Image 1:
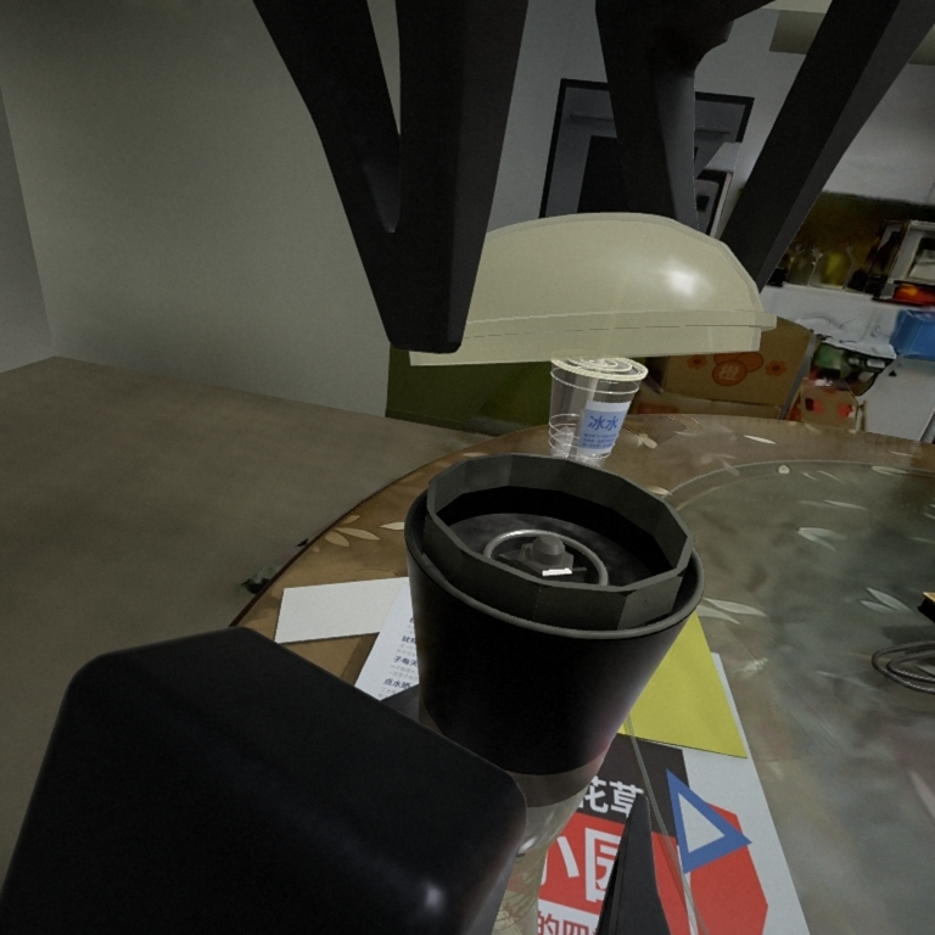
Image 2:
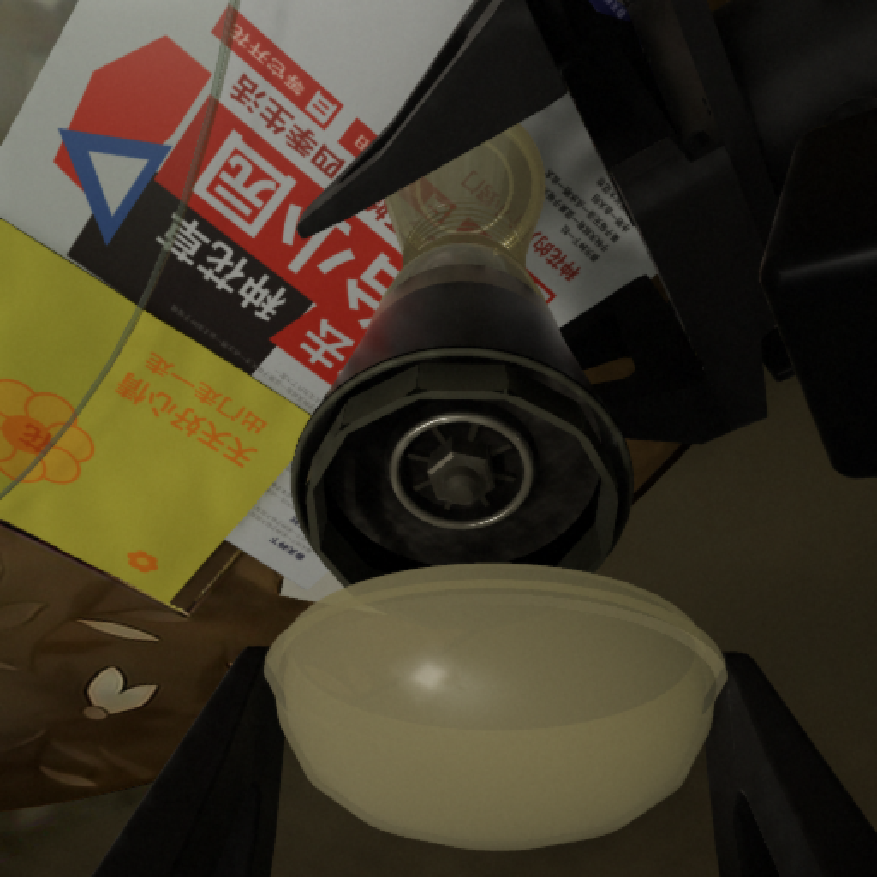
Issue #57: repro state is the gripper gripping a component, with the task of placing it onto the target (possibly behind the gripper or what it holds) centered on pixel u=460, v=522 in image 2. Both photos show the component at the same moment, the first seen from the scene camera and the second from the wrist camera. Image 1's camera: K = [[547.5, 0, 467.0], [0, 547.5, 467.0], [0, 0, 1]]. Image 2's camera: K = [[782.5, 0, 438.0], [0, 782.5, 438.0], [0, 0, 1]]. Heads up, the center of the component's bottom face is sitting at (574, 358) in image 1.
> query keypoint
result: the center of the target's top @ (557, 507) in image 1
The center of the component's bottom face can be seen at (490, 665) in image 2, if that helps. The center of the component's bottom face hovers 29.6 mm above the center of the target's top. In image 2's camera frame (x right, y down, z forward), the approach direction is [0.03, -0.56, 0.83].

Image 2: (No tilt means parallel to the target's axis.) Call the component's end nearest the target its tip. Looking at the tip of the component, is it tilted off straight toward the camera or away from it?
Toward
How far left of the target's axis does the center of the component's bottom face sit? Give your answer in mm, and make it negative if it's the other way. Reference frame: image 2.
-4.3
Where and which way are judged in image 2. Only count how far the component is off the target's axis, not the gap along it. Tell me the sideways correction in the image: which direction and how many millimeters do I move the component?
Left, 4.3 mm
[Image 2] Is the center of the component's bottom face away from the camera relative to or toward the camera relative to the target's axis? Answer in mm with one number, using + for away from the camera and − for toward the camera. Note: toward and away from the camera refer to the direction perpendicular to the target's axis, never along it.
-0.6
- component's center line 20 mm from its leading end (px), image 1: (573, 230)
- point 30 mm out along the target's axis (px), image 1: (591, 354)
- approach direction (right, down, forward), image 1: [-0.12, 0.90, 0.42]
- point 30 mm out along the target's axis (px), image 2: (458, 670)
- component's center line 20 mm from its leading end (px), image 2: (493, 831)
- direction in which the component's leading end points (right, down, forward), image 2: [0.03, -0.78, 0.62]
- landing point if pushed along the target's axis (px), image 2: (486, 520)
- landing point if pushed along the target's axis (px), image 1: (542, 512)
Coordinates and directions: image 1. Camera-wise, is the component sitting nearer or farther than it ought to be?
nearer
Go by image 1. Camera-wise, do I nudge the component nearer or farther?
farther
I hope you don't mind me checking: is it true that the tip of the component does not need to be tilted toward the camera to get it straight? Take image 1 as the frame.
Yes
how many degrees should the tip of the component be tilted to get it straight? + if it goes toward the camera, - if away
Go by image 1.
-13°
